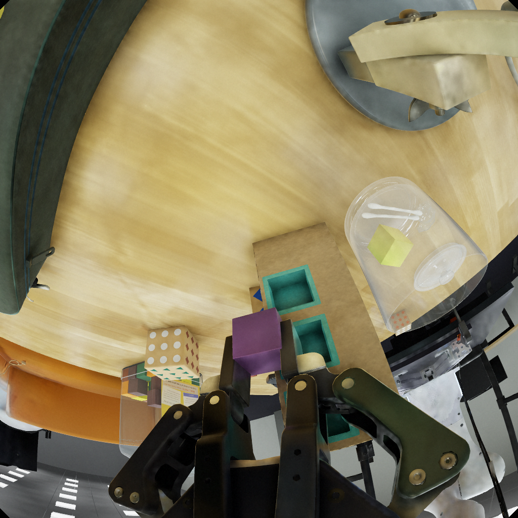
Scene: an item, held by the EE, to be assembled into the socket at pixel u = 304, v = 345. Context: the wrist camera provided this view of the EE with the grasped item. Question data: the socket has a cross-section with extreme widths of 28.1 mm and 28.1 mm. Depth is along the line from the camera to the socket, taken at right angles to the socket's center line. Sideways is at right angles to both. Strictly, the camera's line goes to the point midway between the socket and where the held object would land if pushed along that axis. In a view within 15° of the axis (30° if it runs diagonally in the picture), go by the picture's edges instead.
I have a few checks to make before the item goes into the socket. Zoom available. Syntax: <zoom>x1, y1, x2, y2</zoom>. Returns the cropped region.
<zoom>210, 260, 390, 440</zoom>
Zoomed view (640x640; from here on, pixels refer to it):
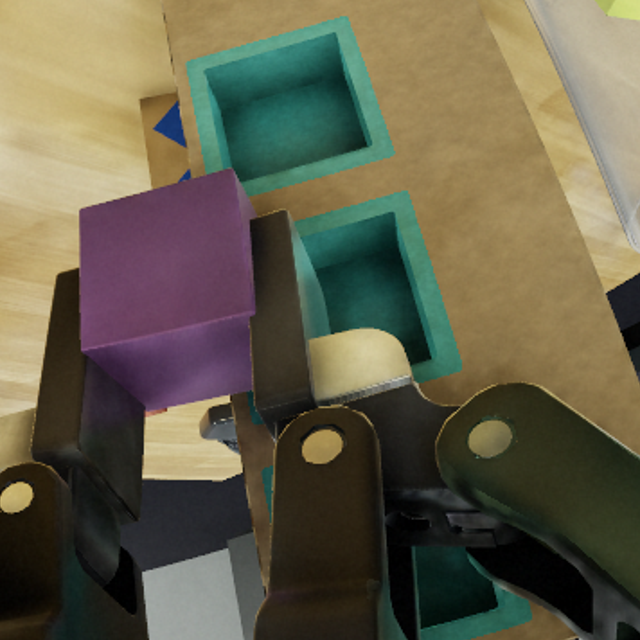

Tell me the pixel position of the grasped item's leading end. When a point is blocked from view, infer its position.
(212, 329)

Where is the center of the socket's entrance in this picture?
(335, 304)

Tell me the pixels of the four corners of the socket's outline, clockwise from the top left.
(239, 253), (394, 210), (438, 357), (269, 402)

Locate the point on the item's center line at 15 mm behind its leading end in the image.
(182, 289)

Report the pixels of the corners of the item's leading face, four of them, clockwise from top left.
(137, 283), (275, 248), (297, 380), (145, 413)

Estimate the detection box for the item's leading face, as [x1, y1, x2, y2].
[137, 248, 297, 413]

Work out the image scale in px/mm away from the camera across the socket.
5.5

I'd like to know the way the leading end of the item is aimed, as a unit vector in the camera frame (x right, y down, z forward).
[0.34, 0.70, 0.63]

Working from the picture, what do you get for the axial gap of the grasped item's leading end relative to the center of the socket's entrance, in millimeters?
3 mm

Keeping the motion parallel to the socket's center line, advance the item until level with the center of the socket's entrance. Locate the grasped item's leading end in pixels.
(217, 336)

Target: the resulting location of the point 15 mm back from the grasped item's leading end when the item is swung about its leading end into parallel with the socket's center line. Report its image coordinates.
(189, 298)

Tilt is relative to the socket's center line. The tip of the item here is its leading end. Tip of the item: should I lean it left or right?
Left.

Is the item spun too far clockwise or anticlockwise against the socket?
clockwise

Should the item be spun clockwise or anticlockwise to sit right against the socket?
anticlockwise

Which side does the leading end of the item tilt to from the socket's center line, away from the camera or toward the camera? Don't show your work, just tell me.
toward

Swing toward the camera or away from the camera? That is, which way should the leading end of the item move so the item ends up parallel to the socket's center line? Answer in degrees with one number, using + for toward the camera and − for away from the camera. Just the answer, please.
-7

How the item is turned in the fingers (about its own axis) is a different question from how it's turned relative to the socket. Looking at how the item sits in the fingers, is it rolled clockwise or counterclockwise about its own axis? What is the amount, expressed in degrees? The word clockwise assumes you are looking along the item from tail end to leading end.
clockwise, 1°

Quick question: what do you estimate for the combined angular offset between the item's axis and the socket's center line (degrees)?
7°
